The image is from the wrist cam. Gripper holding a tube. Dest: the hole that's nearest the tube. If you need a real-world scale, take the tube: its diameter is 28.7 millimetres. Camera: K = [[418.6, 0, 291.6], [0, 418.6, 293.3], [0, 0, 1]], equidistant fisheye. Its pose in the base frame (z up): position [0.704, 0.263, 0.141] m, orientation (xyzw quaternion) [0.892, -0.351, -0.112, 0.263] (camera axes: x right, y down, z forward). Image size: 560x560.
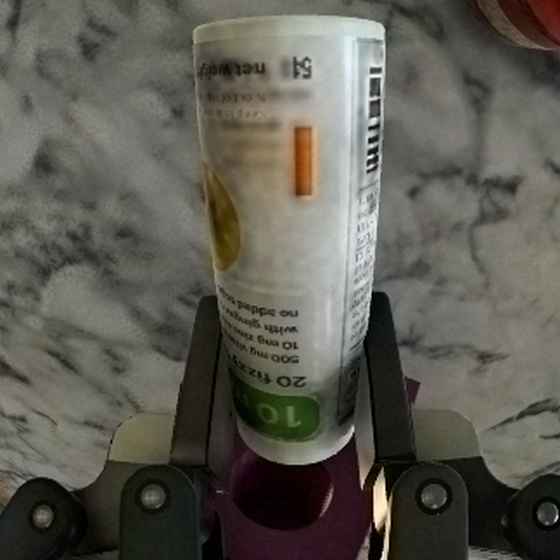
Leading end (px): (296, 416)
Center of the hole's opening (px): (281, 483)
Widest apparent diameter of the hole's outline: 104 px
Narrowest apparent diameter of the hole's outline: 86 px
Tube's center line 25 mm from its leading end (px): (295, 335)
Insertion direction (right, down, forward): [-0.15, 0.83, 0.54]
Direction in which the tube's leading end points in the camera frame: [0.02, 0.84, 0.54]
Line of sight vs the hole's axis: 31°
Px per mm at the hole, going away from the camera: 2.8
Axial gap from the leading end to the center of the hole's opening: 0.032 m
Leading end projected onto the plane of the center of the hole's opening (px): (279, 483)

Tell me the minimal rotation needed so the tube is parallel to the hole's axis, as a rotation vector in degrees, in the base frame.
[0, 0, -10]

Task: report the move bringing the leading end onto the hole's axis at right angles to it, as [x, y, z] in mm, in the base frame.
[0.4, -0.5, 0.1]

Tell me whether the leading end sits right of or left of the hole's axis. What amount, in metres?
0.001 m left

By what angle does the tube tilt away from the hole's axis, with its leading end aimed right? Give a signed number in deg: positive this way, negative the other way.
10
